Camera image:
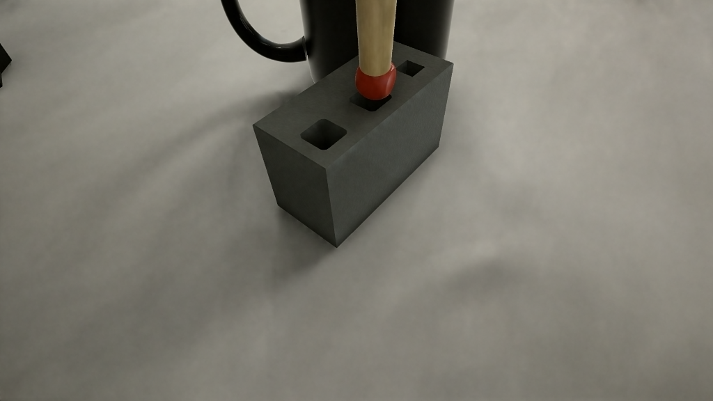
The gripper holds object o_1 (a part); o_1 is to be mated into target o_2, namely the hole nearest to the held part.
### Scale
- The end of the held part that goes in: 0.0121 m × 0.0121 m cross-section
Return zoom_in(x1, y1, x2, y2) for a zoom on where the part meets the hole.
zoom_in(290, 0, 470, 180)
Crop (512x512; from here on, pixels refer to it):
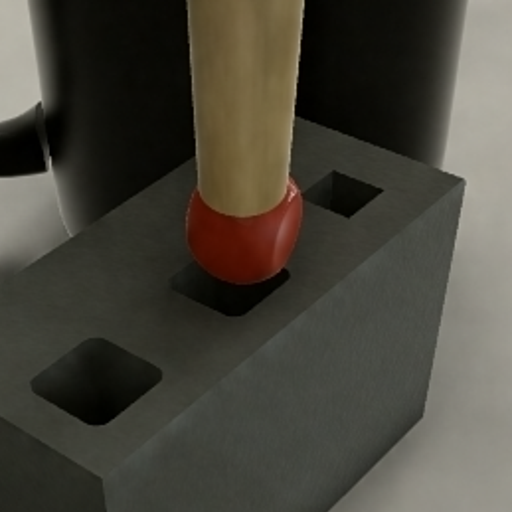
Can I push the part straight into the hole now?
No. Swing the part's rear end 8.7° further from the camera, pivoting on its lower end. Twist it 13.8° clockwise, as seen from its rear end. Shift the part 2 mm to the left and 1 mm nearer to the camera. Then guide it straight in.
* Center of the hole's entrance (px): [229, 278]
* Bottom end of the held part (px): [243, 260]
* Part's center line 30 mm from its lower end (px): [246, 49]
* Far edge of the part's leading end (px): [243, 229]
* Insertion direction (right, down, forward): [0.03, 0.63, 0.77]
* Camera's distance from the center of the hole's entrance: 14.7 cm
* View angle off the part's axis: 46.8°
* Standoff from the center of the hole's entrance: 2 mm
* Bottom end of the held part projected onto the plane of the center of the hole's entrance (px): [243, 276]
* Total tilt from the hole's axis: 8.7°
